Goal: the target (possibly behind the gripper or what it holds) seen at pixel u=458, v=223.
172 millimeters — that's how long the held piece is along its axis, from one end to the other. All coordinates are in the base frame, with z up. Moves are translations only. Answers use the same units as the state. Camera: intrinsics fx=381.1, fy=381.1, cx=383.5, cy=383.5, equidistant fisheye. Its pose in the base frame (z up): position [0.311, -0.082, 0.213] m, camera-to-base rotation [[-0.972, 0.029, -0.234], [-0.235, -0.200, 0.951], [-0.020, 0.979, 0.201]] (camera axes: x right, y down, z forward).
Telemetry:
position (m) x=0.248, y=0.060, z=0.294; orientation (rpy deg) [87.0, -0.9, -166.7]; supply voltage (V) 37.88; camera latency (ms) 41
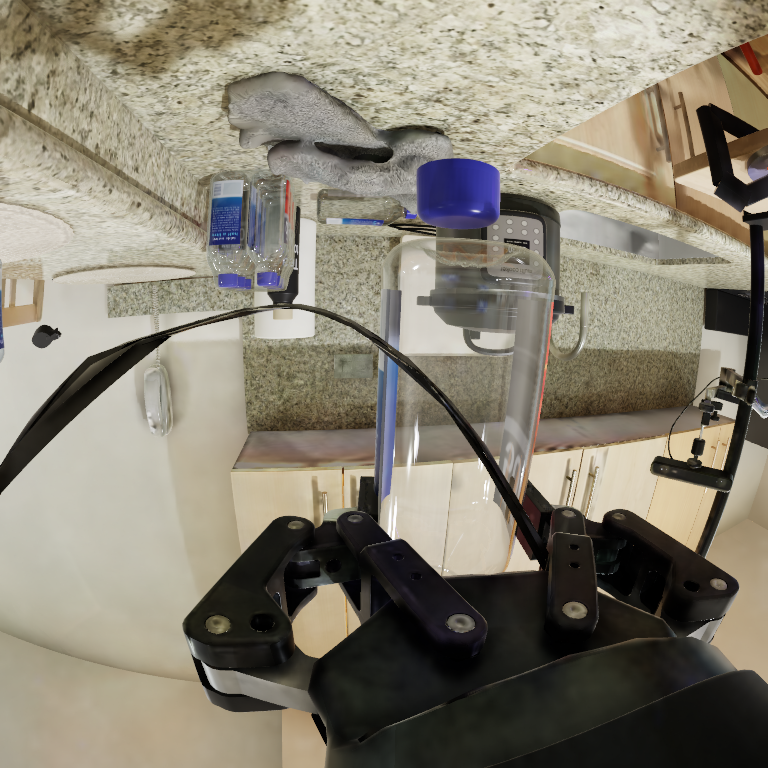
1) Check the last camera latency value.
41 ms
